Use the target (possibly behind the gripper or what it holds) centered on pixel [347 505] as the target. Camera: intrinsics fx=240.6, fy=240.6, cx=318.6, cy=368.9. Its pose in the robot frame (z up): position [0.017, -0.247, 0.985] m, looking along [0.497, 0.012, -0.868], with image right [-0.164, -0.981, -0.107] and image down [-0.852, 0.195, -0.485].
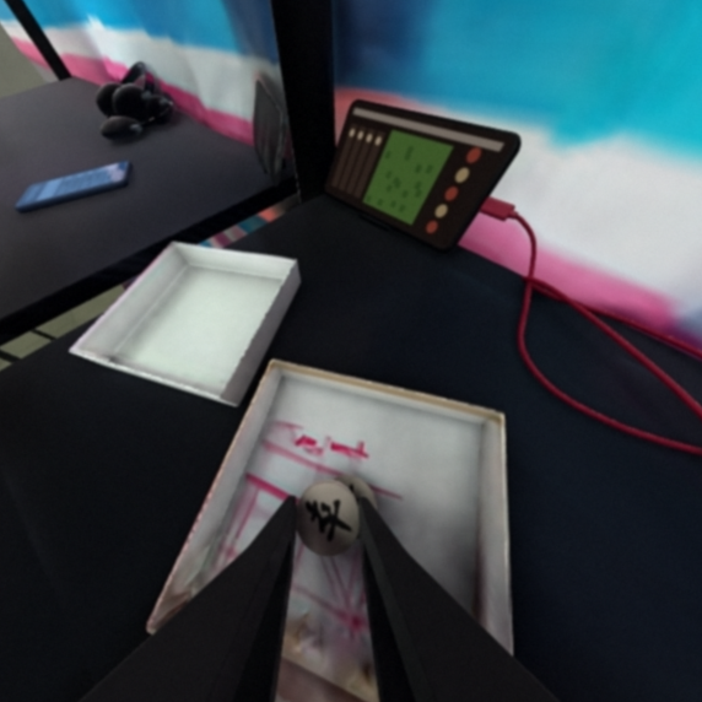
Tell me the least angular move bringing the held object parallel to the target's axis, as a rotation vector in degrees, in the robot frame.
[-2, 12, 0]
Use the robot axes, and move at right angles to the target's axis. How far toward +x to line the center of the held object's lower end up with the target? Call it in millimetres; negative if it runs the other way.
0.7
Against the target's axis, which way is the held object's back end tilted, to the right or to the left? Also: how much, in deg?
Right, 4°
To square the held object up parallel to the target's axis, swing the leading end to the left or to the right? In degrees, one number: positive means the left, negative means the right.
-4
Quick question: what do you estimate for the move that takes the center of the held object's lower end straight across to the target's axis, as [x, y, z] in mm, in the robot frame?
[0.7, -9.1, 0.0]
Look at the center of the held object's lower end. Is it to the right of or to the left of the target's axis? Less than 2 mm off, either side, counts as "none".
Left
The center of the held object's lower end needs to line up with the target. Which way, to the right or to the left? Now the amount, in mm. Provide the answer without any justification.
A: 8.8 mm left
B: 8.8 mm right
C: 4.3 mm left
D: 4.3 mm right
B
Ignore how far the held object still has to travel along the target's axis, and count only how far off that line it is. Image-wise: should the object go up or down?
Up
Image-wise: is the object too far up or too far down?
Too far down
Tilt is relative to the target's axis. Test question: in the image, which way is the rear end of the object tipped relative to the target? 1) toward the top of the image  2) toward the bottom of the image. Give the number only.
2
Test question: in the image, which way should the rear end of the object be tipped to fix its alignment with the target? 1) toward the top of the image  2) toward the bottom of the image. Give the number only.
1
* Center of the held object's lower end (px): (327, 511)
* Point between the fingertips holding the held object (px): (327, 508)
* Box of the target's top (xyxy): [319, 474, 376, 540]
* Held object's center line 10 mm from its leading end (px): (327, 518)
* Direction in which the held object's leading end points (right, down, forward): [0.04, 0.30, 0.95]
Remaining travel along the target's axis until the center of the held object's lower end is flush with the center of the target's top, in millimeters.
Can't tell exactly from nearly end-on: probably 0 to 7 mm. A look from the side would settle it.
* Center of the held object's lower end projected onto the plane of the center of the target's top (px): (328, 511)
